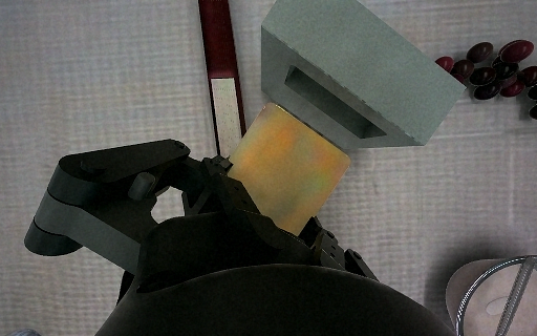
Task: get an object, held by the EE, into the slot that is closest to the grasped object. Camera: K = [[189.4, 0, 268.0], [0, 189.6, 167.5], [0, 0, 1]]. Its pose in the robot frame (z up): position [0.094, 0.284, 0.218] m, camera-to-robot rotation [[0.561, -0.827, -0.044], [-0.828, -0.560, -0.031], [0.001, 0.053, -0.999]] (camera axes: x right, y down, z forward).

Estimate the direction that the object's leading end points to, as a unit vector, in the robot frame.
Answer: [1.00, 0.00, -0.01]
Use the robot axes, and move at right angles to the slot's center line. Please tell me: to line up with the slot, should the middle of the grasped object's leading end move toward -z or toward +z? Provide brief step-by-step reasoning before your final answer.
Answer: Move to the right ≈ 3.9 mm, along [0.00, -0.99, 0.11]
Move further from the camera ≈ -4.9 mm, along [0.00, -0.11, -0.99]
z: 3.9 × 0.11 + -4.9 × -0.99 = 5.3 mm
Answer: +z
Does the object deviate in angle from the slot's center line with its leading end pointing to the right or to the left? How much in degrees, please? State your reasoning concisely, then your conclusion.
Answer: Leading end at (307, 131)
50 mm back along its center line: (270, 186)
If it were straight, that would be at (270, 186)
The difference has a component of 0.2 px to the right
At about 1.3 px/mm, that's 0.2 / 1.3 = 0.2 mm
Its back end leans asin(0.2 / 50) = 0° that way
Answer: 0 degrees
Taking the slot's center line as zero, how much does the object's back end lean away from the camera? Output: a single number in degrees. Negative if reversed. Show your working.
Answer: If it were straight, the object would be seen about 77° from end-on
It's seen about 77° from end-on
Its back end leans 77 - 77 = 0°
Answer: 0
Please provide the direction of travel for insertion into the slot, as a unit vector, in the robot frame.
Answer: [1.00, 0.00, 0.00]
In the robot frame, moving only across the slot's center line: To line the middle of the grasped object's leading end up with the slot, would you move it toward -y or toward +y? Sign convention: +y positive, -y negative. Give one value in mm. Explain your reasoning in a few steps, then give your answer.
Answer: Move to the right ≈ 3.9 mm, along [0.00, -0.99, 0.11]
Move further from the camera ≈ -4.9 mm, along [0.00, -0.11, -0.99]
y: 3.9 × -0.99 + -4.9 × -0.11 = -3.3 mm
Answer: -3.3
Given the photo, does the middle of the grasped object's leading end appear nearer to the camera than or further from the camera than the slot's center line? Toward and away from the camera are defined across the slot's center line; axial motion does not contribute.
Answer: further
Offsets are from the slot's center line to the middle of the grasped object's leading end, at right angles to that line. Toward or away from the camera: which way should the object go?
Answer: Toward the camera
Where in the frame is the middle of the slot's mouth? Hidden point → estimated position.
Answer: (330, 106)
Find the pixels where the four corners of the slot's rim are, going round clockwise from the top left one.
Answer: (291, 63), (388, 135), (360, 139), (284, 83)
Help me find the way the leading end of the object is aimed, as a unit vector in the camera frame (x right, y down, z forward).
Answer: [0.56, -0.83, -0.03]
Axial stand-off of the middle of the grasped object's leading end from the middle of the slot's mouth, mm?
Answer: 23.3 mm
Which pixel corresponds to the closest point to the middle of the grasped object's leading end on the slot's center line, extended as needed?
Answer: (312, 133)
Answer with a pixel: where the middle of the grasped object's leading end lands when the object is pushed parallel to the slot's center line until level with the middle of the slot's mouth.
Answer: (325, 106)
